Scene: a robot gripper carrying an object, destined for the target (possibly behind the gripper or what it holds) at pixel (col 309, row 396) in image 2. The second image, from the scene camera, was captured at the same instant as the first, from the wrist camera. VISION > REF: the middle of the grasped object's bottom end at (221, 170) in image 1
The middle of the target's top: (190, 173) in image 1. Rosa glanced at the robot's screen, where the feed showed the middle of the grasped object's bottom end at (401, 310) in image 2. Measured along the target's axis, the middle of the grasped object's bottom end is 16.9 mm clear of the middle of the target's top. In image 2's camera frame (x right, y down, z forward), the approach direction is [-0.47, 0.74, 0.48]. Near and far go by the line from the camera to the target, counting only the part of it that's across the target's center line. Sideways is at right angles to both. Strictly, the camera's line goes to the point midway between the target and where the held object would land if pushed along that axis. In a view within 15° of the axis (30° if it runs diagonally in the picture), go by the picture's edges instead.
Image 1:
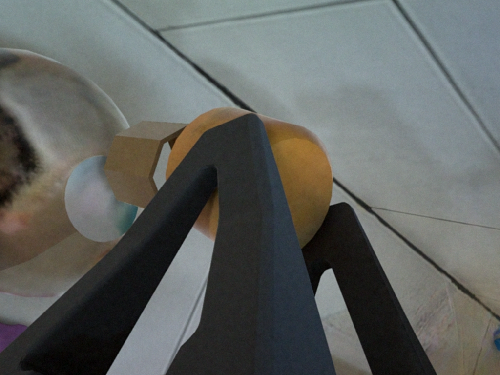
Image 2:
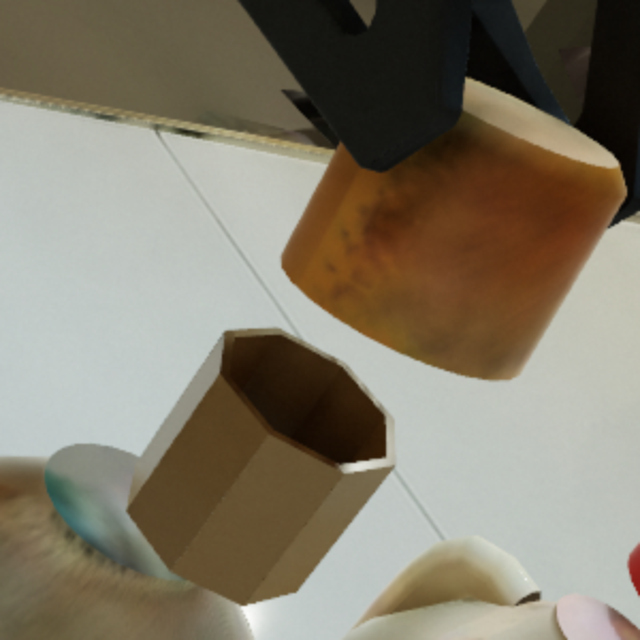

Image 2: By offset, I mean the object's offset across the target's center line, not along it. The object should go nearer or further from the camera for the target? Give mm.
Nearer, 2.0 mm.
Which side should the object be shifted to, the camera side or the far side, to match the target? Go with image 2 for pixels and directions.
The camera side, 2.0 mm.
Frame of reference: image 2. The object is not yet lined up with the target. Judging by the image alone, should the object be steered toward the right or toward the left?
Toward the left
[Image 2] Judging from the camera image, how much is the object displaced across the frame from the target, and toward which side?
3.0 mm toward the right
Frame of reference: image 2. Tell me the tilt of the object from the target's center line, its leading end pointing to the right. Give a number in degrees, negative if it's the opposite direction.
9
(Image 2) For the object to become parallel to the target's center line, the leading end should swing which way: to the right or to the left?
Left
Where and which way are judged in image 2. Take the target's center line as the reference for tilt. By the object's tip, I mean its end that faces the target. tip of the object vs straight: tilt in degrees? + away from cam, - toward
-8°
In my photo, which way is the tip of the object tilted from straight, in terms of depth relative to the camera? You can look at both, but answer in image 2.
Toward the camera
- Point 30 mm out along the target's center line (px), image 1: (262, 185)
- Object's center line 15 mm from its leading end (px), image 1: (254, 186)
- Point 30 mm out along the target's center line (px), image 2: (434, 223)
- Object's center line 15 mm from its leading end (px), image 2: (453, 207)
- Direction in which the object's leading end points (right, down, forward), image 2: [-0.38, 0.86, 0.33]
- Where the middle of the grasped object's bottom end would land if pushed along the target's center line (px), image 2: (332, 404)
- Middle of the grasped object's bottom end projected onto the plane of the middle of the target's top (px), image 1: (184, 164)
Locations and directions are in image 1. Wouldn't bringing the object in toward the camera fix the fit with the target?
No
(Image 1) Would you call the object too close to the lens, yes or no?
Yes
